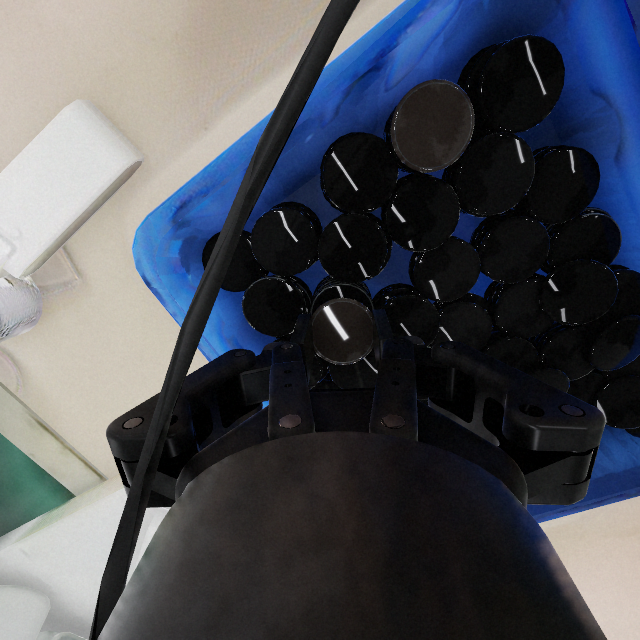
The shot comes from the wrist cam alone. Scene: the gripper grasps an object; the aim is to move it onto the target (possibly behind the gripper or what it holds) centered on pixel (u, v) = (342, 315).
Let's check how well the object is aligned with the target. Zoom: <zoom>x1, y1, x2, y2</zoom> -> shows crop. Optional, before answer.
<zoom>270, 250, 410, 390</zoom>
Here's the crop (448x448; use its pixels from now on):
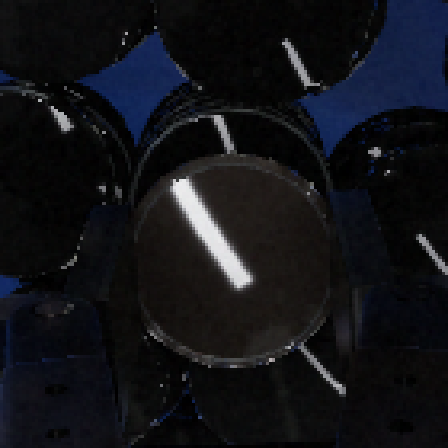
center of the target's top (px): (231, 208)
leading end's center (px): (231, 259)
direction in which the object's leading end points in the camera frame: [0.06, -0.20, 0.98]
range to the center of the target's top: 19.2 cm
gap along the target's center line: 9.8 mm
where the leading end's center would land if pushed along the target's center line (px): (231, 237)
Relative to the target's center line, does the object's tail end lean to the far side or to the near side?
near side
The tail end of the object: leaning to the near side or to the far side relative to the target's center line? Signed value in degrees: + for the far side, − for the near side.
-9.9
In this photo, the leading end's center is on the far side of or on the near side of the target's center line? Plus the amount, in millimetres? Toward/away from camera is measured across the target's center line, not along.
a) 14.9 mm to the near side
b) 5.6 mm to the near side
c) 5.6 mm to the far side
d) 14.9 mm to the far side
c
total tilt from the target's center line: 9.9 degrees
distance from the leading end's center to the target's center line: 5.6 mm
